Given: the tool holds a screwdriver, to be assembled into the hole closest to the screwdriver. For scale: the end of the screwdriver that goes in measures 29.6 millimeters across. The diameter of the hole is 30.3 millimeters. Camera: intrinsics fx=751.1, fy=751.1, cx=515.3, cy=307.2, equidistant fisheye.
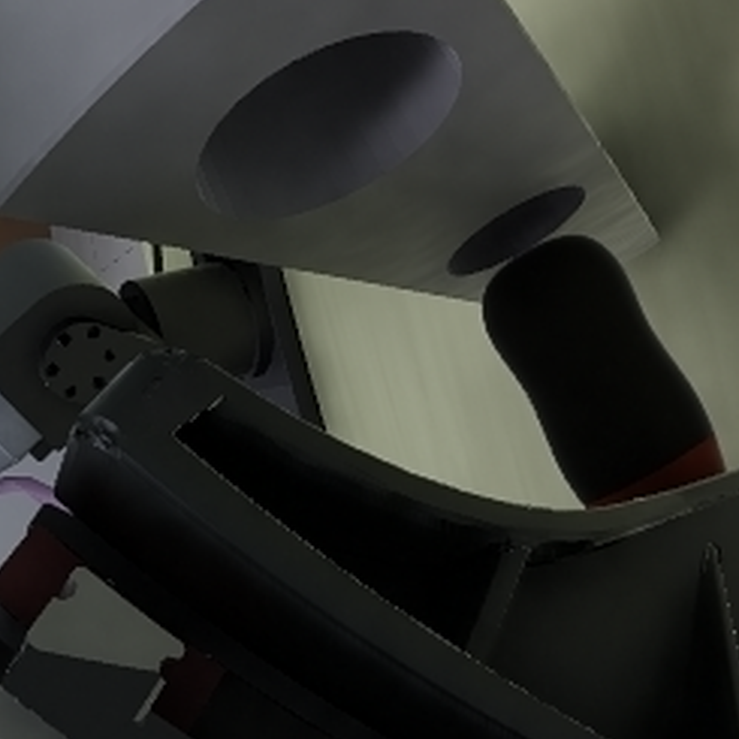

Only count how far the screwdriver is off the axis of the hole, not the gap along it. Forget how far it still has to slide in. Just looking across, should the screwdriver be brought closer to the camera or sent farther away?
closer
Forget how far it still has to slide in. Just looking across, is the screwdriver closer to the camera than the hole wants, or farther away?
farther away
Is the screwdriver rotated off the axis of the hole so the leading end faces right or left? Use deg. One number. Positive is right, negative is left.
1.4
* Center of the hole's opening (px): (517,232)
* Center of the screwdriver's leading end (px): (529,255)
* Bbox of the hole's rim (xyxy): [447, 185, 585, 276]
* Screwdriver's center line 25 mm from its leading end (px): (591,365)
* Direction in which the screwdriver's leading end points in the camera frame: [-0.48, -0.86, 0.19]
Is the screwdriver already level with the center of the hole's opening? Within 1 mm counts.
No
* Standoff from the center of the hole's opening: 3.1 mm
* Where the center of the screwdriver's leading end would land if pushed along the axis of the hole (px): (521,243)
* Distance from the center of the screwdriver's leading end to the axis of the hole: 8.4 mm
